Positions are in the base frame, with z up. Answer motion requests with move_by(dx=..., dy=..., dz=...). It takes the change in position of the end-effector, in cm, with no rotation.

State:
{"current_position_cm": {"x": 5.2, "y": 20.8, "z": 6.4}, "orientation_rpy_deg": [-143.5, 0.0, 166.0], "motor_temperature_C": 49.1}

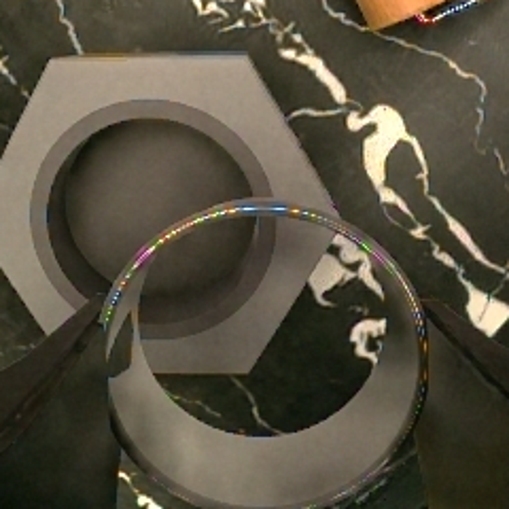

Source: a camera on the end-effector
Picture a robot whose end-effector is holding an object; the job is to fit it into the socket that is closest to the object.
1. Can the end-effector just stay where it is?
move_by(dx=0.0, dy=0.0, dz=0.0)
